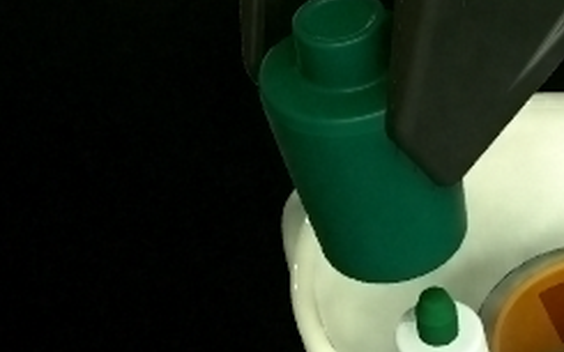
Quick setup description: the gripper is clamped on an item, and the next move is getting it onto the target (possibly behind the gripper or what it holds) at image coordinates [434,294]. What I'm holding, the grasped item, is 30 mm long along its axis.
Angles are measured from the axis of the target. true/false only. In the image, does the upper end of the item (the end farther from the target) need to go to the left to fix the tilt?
false
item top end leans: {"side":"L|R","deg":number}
{"side":"L","deg":9}
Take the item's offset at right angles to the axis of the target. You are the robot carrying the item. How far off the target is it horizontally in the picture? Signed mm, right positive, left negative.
-4.3 mm
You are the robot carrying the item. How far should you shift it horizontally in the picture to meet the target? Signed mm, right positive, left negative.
+4.3 mm
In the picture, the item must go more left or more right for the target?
More right
